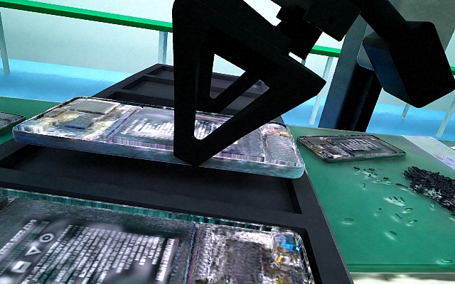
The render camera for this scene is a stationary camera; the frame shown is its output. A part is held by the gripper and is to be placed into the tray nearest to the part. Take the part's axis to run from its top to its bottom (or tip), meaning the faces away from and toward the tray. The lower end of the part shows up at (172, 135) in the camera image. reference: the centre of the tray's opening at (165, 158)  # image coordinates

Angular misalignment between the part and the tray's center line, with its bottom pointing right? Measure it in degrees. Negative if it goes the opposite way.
1
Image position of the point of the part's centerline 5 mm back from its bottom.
(172, 129)
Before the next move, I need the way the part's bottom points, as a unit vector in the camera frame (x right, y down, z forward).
[-0.13, 0.90, 0.41]
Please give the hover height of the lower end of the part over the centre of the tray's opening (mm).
18.1 mm
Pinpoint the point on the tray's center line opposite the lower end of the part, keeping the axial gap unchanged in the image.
(167, 134)
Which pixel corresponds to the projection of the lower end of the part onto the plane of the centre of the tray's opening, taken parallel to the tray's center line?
(170, 159)
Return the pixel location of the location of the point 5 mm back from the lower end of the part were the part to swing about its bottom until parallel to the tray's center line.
(172, 129)
